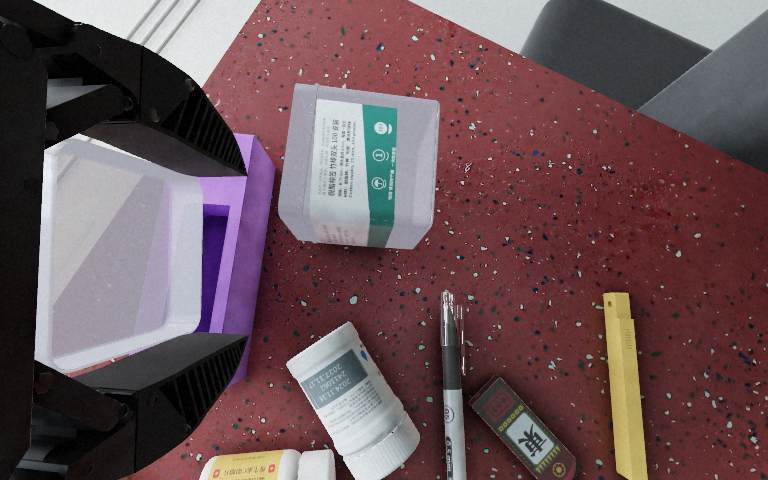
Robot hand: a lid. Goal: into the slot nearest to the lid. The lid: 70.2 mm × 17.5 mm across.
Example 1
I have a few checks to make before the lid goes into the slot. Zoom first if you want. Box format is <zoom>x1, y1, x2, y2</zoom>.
<zoom>0, 90, 340, 430</zoom>
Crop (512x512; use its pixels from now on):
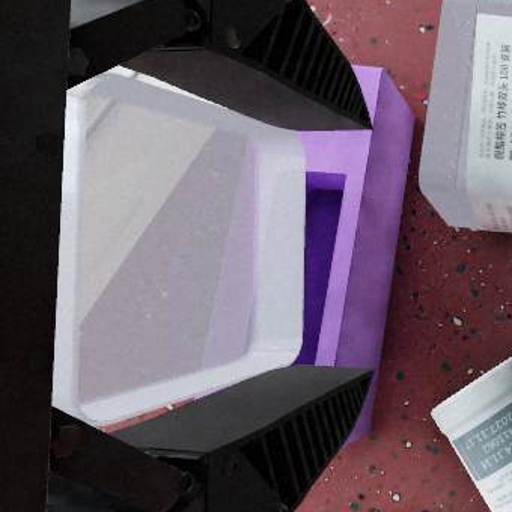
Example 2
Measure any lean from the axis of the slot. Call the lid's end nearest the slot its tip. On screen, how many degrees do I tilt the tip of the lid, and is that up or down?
11°, down
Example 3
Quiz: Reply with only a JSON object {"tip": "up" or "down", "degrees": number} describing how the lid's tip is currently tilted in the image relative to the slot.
{"tip": "up", "degrees": 11}
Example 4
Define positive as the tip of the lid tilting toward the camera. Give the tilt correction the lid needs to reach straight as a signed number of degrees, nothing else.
-6
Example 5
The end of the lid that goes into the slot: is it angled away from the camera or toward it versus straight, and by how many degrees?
Toward the camera, 6°
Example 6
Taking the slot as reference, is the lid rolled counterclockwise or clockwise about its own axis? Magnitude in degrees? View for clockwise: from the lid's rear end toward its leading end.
4 deg counterclockwise
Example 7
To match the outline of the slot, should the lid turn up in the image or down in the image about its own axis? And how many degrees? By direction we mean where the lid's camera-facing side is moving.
4 deg down
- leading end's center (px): (279, 247)
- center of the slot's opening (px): (292, 282)
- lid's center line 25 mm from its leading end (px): (220, 247)
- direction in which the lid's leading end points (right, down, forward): [0.13, 0.04, 0.99]
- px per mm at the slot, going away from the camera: 3.0
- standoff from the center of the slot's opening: 11.9 mm
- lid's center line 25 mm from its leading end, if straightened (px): (235, 232)
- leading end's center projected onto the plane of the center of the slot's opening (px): (295, 252)
